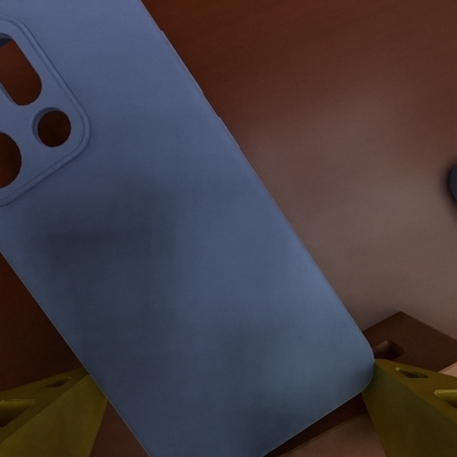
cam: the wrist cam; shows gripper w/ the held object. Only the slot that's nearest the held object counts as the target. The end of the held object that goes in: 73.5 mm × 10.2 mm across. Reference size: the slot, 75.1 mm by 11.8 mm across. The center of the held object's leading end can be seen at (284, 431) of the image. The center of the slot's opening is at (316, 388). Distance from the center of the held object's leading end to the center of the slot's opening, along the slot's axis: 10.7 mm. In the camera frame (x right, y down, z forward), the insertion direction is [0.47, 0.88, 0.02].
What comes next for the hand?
Tilt the held object's tail end 6 degrees right, pivoting on its leading end. Shift the held object 17 mm right and 24 mm to the far side. Then push it straight in.
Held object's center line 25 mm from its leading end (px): (239, 367)
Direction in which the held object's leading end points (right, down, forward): [0.56, 0.83, 0.05]
